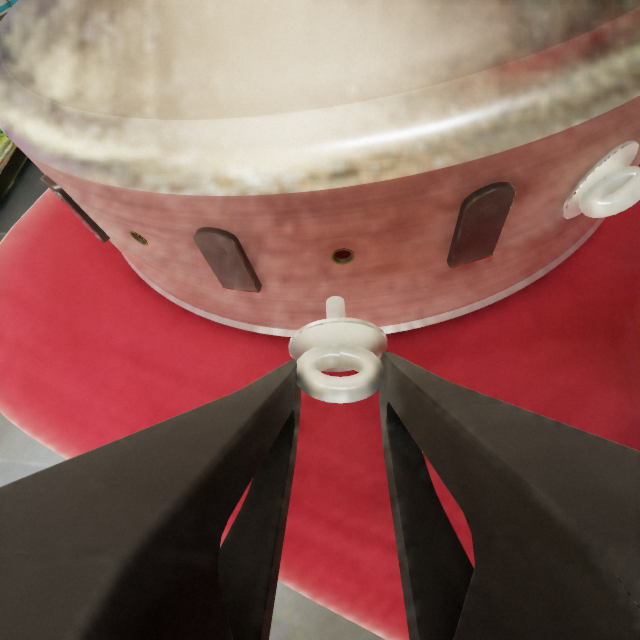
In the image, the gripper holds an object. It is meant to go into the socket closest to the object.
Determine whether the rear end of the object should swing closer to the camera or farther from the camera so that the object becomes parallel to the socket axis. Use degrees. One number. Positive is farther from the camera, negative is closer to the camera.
5
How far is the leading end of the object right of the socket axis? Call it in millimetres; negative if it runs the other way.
-3.0
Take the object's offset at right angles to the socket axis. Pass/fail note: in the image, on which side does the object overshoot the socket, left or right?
Left
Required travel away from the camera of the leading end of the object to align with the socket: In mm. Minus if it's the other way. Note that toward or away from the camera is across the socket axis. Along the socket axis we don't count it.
2.6
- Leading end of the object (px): (335, 301)
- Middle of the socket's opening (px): (342, 257)
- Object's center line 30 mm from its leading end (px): (341, 395)
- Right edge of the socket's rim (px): (352, 256)
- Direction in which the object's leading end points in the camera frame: [-0.02, -0.82, 0.57]
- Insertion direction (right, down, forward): [-0.01, -0.87, 0.49]
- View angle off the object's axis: 52°
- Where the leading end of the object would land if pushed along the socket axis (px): (333, 252)
